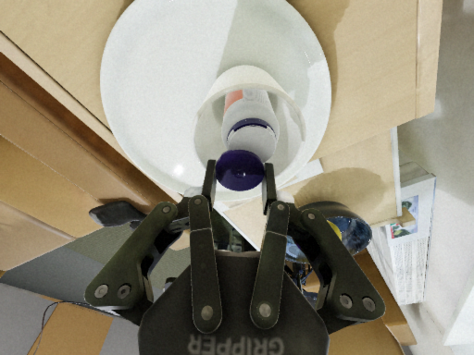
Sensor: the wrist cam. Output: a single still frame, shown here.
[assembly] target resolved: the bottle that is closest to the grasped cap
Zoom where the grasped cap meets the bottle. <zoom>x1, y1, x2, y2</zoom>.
<zoom>170, 100, 300, 230</zoom>
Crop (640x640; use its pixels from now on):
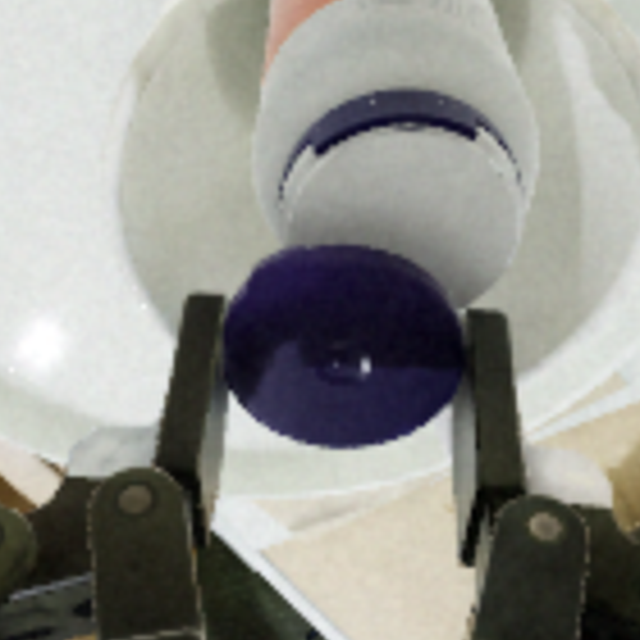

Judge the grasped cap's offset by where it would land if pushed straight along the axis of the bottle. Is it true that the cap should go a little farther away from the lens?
No

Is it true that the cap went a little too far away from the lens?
Yes

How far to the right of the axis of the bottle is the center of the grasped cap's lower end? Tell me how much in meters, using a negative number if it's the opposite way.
-0.0106

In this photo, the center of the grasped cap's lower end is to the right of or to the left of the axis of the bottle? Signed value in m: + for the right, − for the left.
-0.0106
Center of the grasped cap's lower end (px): (340, 343)
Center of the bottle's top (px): (402, 237)
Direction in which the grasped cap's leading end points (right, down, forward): [0.03, -0.65, 0.76]
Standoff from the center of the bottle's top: 0.0069 m
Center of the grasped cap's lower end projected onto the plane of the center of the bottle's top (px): (340, 317)
